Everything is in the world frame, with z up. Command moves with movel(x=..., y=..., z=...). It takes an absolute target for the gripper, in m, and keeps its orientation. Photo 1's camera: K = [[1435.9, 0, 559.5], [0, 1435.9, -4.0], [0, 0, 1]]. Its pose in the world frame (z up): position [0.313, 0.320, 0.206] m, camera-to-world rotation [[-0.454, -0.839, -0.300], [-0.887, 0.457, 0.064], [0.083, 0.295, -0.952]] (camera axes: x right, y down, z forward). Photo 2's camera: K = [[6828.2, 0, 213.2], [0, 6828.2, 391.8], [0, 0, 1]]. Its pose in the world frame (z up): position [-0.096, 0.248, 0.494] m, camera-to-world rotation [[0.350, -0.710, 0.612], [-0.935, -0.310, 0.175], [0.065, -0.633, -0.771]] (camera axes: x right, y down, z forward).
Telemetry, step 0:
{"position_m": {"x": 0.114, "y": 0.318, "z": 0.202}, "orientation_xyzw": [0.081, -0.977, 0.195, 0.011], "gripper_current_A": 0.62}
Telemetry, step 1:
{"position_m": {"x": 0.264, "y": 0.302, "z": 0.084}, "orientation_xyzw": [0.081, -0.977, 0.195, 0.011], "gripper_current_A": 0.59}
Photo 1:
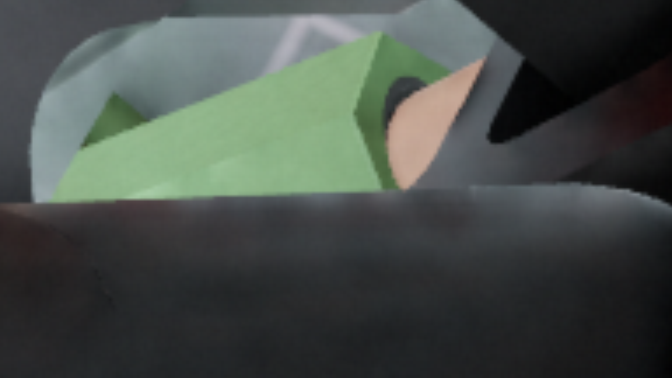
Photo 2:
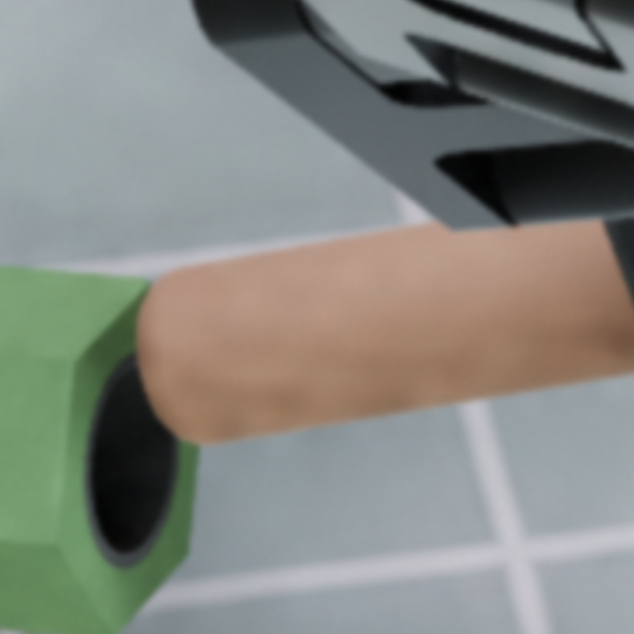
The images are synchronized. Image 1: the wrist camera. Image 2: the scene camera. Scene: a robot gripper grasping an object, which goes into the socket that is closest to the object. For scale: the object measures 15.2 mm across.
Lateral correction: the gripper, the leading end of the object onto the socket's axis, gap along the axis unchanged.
movel(x=0.261, y=0.299, z=0.075)
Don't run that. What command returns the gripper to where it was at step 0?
movel(x=0.114, y=0.318, z=0.202)
